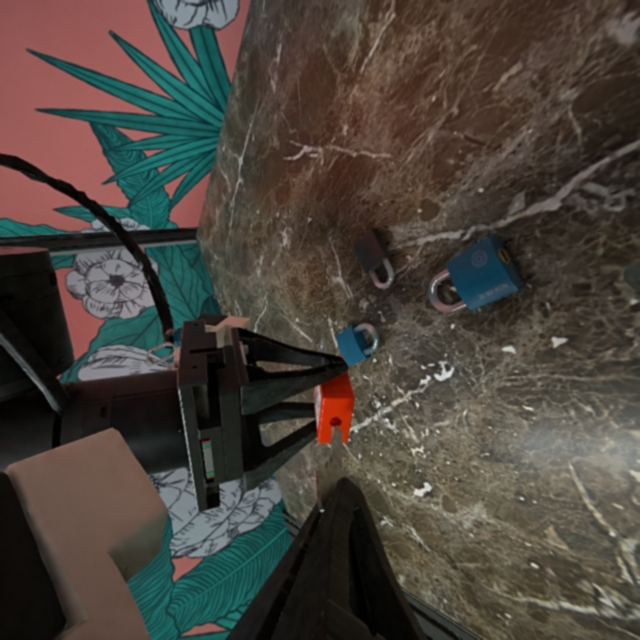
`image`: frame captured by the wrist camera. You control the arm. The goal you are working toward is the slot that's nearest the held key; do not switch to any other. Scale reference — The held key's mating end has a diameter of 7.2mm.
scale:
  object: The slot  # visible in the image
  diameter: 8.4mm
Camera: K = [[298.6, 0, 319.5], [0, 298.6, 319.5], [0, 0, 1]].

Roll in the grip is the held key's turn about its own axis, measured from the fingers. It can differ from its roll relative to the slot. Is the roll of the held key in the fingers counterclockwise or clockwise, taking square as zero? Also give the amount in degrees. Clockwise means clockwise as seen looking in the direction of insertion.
Can't tell exactly from this view: probably between 20° clockwise and 9° counterclockwise. I'd look again from closer, or from another side.
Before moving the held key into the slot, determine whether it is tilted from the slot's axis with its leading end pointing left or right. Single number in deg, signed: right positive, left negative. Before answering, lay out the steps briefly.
Leading end at [337, 427]
30 mm back along its center line: [335, 469]
If it were straight, that would be at [345, 473]
The difference has a component of 9.4 px left
At about 2.0 px/mm, that's 9.4 / 2.0 = 4.7 mm
Its back end leans asin(4.7 / 30) = 9° that way, so its leading end points right
Answer: 9
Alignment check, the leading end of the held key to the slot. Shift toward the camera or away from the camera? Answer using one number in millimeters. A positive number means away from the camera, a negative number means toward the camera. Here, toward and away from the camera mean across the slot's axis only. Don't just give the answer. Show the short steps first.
Leading end at [337, 427], slot at [336, 421]
Gap along the axis ≈ 9.8 mm
Pushed straight in, it lands at [335, 415]
Its miss has a component of 6.6 px toward the camera
Scale that way ≈ 1.18 px/mm
Offset = 6.6 / 1.18 = 5.6 mm
Answer: 5.6
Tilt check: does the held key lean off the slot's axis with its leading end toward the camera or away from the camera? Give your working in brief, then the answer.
Leading end at [337, 427]
30 mm back along its center line: [335, 469]
If it were straight, that would be at [345, 473]
The difference has a component of 4.9 px toward the camera
At about 1.31 px/mm, that's 4.9 / 1.31 = 3.7 mm
Its back end leans asin(3.7 / 30) = 7° that way, so its leading end points away from the camera
Answer: away
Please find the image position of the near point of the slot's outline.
[335, 417]
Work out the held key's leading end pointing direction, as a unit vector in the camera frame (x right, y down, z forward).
[0.09, -0.36, 0.93]
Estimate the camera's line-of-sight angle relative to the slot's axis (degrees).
46°
